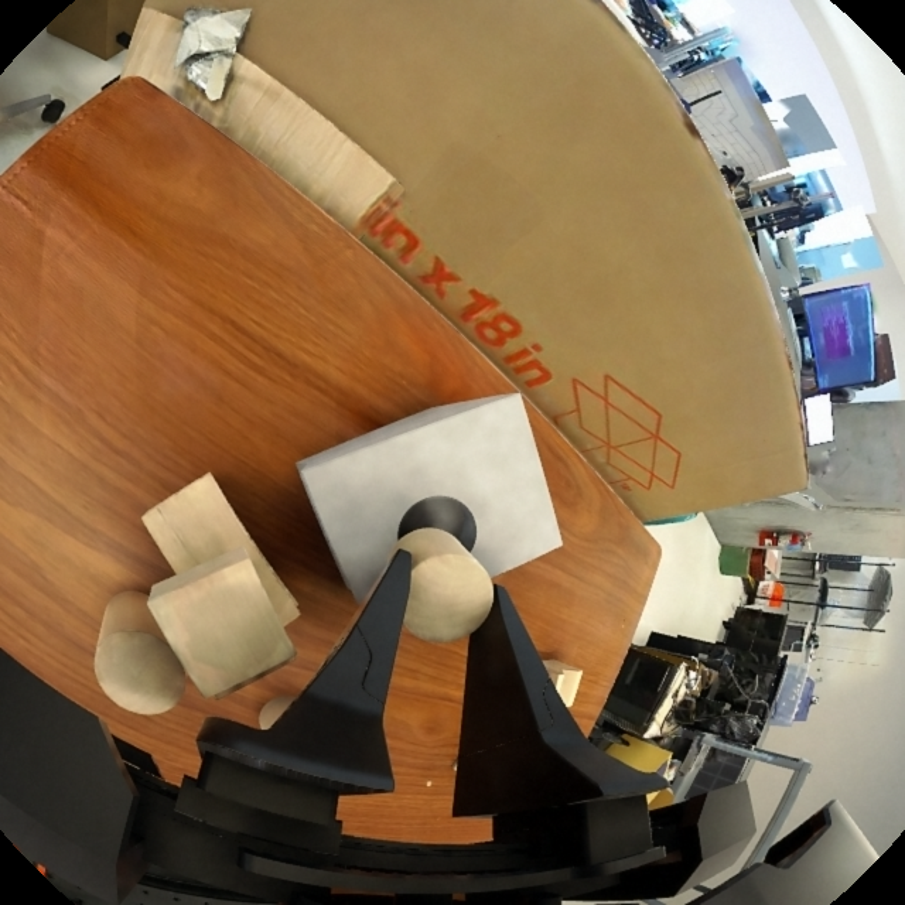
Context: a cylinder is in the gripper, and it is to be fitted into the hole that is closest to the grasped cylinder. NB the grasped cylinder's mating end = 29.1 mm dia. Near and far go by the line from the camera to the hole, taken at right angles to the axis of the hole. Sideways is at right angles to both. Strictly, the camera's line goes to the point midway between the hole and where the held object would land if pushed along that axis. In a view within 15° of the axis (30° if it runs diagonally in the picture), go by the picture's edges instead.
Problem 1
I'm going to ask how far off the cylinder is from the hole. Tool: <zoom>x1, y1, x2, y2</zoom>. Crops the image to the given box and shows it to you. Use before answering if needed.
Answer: <zoom>300, 440, 490, 630</zoom>
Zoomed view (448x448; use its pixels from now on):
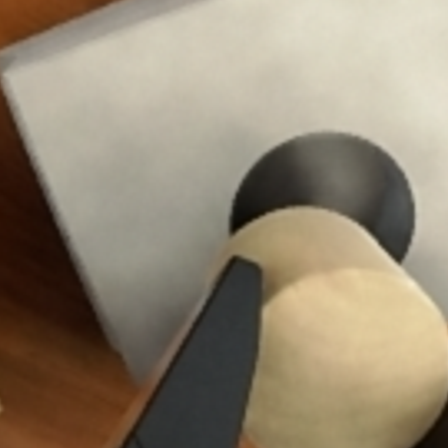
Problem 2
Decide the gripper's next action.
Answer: Move the cylinder 9.3 mm right and 5.3 mm towards the camera. Then slide it straight in.
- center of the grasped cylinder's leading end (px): [298, 296]
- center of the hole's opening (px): [324, 223]
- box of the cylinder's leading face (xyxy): [204, 206, 389, 381]
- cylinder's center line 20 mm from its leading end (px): [328, 346]
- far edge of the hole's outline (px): [367, 297]
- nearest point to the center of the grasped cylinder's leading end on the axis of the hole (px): [335, 238]
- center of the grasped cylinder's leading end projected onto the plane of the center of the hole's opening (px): [289, 278]
